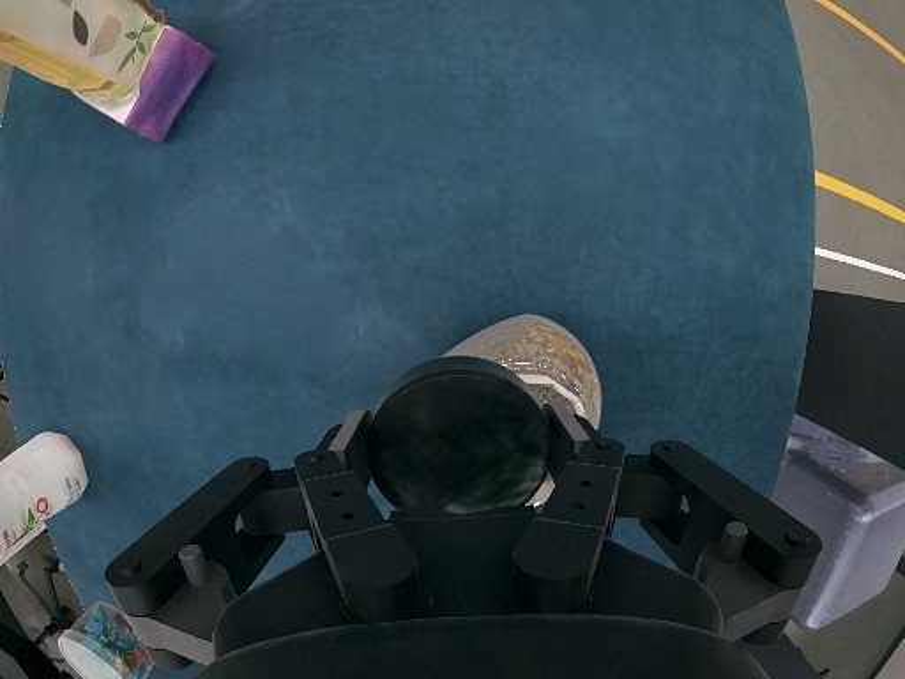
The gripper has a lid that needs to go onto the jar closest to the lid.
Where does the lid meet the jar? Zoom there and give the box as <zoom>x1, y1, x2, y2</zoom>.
<zoom>270, 60, 800, 590</zoom>
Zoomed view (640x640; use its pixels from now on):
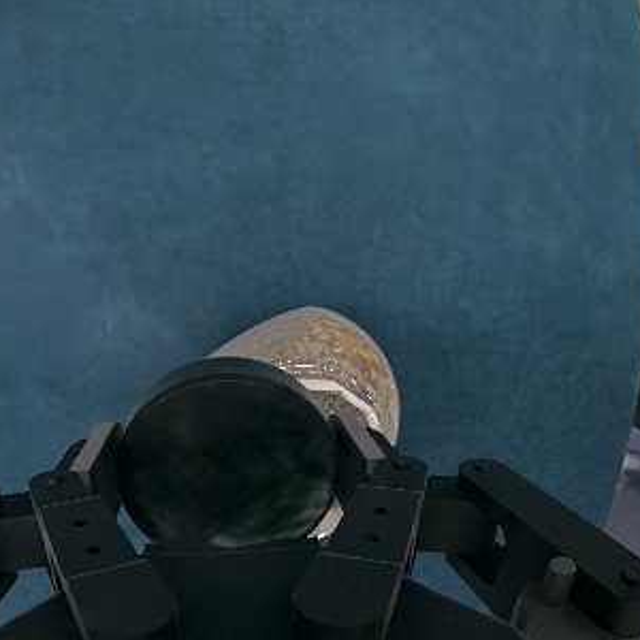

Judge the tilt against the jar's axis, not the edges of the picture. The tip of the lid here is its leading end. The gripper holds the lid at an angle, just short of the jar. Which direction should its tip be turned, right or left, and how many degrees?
Left, 3.0 degrees

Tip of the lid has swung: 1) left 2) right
2

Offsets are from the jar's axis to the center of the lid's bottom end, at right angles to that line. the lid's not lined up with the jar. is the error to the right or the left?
to the left

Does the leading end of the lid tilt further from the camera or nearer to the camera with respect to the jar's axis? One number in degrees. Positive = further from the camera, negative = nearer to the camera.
-4.7

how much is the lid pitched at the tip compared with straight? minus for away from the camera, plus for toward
+4.7°

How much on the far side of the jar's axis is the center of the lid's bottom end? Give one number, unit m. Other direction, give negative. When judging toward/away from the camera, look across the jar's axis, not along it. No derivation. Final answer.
-0.0180
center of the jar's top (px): (308, 469)
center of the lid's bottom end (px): (227, 455)
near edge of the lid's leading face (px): (193, 361)
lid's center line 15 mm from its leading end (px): (228, 482)
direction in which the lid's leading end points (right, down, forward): [-0.01, -0.28, 0.96]
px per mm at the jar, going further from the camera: 2.7
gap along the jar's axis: 0.0099 m
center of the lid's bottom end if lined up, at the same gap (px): (315, 483)
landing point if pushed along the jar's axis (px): (225, 443)
